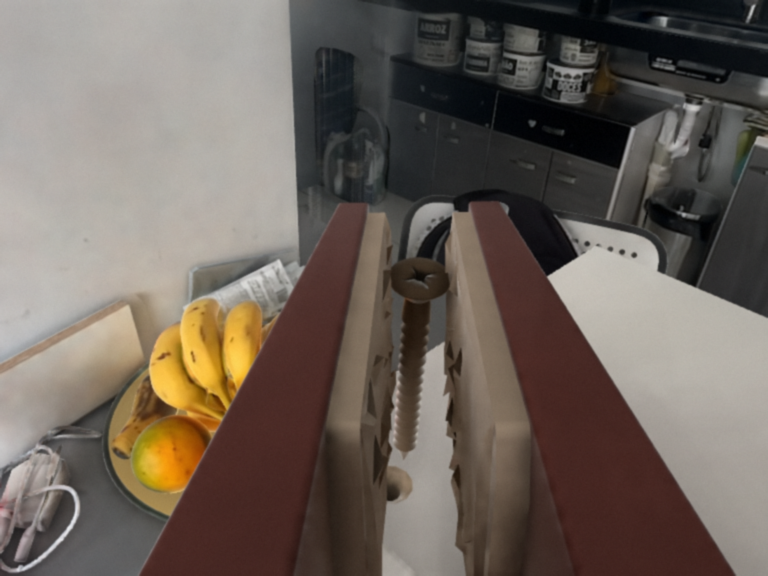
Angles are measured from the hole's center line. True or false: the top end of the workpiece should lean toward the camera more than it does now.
False
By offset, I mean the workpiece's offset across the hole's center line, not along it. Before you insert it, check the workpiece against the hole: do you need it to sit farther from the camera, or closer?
Farther
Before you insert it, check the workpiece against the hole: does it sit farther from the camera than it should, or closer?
Closer
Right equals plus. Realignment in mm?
-1.8 mm
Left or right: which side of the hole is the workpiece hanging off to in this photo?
right
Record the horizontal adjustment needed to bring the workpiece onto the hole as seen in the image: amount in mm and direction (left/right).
1.8 mm left
